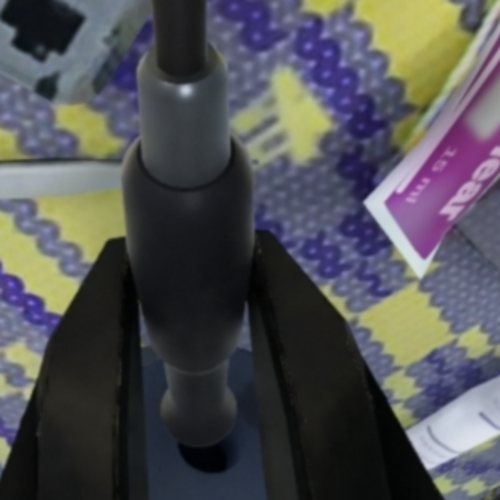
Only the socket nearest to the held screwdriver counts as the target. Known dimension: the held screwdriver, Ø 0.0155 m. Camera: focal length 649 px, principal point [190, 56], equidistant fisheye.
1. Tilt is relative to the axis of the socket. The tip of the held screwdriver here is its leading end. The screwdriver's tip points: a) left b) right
b
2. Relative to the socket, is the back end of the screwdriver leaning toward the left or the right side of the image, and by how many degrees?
Toward the left side, 7 degrees
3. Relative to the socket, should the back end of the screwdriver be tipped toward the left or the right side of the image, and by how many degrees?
Toward the right side, 7 degrees
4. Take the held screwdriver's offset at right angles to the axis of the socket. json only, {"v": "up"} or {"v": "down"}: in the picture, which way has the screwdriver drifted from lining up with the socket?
{"v": "up"}
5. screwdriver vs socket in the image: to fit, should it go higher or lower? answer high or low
low
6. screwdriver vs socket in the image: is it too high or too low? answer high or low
high
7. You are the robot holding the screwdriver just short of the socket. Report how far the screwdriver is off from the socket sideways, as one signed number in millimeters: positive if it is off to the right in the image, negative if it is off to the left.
-5.3 mm
